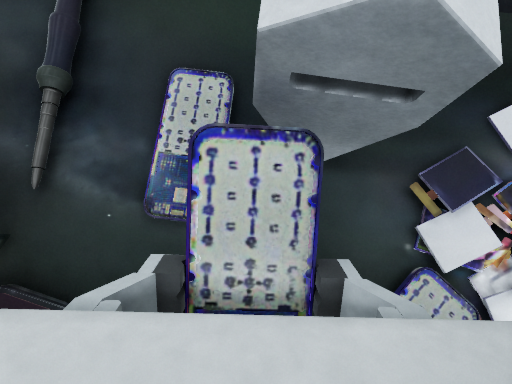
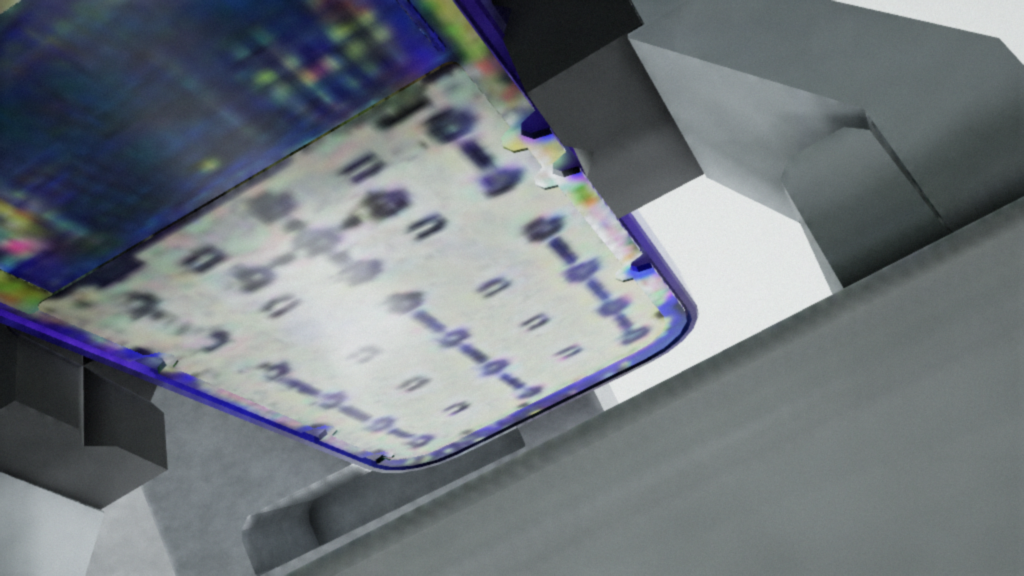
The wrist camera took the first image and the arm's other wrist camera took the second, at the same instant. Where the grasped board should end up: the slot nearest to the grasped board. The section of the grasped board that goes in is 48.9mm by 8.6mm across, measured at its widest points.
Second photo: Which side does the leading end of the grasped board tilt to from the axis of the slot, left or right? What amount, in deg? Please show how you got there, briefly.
Leading end at (545, 386)
50 mm back along its center line: (352, 243)
If it were straight, that would be at (457, 379)
The difference has a component of 115.7 px left
At about 10.24 px/mm, that's 115.7 / 10.24 = 11.3 mm
Its tail end leans asin(11.3 / 50) = 13° that way, so its leading end points right
Answer: Right, 13 degrees

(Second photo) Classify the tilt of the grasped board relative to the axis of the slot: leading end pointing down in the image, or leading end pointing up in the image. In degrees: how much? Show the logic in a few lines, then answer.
Leading end at (545, 386)
50 mm back along its center line: (352, 243)
If it were straight, that would be at (457, 379)
The difference has a component of 140.3 px up in the image
At about 10.61 px/mm, that's 140.3 / 10.61 = 13.2 mm
Its tail end leans asin(13.2 / 50) = 15° that way, so its leading end points down in the image
Answer: Down, 15 degrees

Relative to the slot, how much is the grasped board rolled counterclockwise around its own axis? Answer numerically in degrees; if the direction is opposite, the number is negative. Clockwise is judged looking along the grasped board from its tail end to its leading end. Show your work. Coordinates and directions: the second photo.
Across its leading end, its midline runs from (425, 446) to (672, 323)
Matched to the slot, that would run from (426, 448) to (671, 320)
So it's rolled about 1° clockwise
Answer: -1

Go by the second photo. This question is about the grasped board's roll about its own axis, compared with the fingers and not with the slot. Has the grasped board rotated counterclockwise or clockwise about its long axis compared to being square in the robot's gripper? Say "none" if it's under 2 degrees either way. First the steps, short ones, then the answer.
Across its leading end, its midline runs from (425, 446) to (672, 323)
Square in the fingers, that would run from (426, 448) to (671, 320)
So it's rolled about 1° clockwise
Answer: none

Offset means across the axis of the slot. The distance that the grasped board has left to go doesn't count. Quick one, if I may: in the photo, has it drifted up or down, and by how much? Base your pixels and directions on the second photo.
Up, 15.6 mm

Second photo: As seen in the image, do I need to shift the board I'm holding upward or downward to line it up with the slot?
downward
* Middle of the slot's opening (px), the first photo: (353, 89)
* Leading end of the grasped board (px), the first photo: (257, 126)
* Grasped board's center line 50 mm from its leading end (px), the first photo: (251, 257)
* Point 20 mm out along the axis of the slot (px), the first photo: (351, 137)
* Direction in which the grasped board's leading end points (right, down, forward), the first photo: [0.05, -0.99, -0.12]
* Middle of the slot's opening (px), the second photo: (376, 485)
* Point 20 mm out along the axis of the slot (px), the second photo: (331, 496)
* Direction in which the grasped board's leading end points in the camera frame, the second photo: [0.40, 0.36, 0.84]
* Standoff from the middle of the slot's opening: 20.4 mm
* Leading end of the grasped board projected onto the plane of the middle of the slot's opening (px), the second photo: (566, 388)
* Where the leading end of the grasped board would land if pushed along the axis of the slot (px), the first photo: (263, 77)
